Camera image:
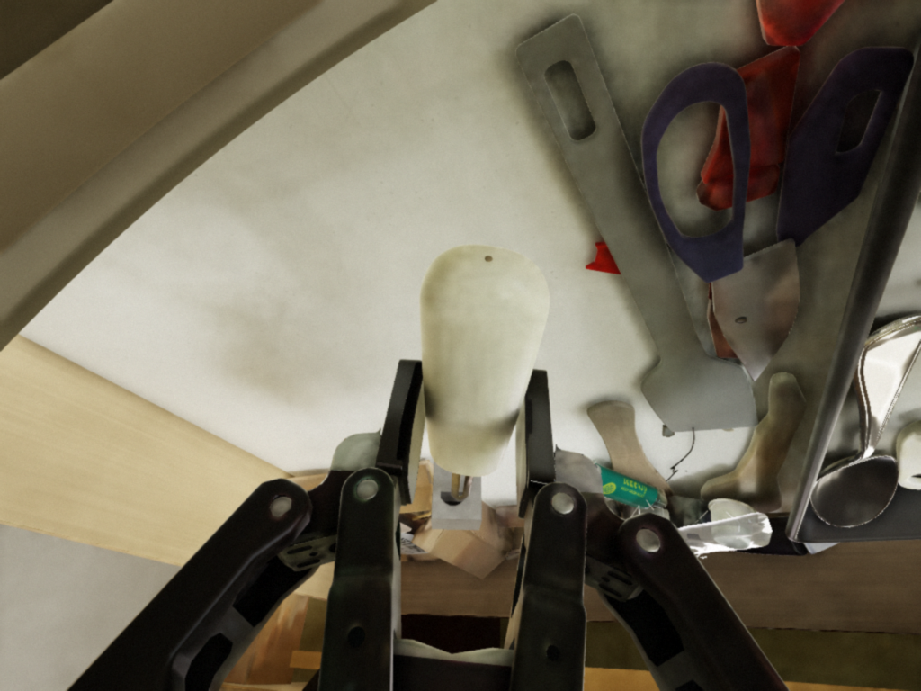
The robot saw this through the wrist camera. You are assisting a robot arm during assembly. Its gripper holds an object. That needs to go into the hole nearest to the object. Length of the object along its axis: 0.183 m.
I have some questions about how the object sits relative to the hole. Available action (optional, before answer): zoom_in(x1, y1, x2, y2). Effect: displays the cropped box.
zoom_in(410, 440, 510, 540)
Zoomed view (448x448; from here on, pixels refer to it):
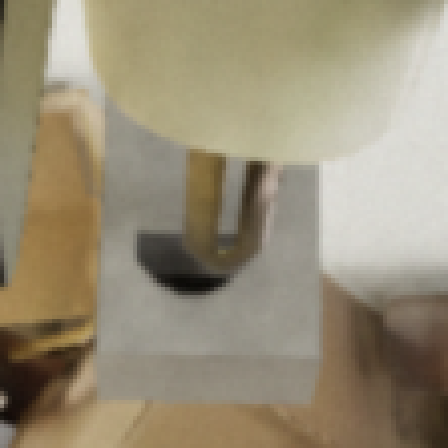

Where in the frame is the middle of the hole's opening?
(193, 263)

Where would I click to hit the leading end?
(222, 269)

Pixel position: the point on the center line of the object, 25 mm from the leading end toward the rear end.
(231, 208)

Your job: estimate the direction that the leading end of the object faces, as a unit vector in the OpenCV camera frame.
[-0.04, 0.55, 0.84]

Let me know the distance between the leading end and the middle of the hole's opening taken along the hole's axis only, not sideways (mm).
9

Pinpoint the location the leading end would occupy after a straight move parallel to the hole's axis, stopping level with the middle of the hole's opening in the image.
(220, 292)

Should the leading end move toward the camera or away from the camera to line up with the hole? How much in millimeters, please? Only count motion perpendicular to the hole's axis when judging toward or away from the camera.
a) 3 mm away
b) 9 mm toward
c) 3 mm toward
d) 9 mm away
a

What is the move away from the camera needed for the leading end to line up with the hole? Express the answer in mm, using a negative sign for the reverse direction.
3

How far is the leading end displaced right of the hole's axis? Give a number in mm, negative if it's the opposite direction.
4

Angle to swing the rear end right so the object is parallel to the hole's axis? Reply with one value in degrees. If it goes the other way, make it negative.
-0.6

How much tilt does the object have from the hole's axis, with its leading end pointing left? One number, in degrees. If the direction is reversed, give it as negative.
0.6

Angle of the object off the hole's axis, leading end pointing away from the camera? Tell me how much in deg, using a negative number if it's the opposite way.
1.3
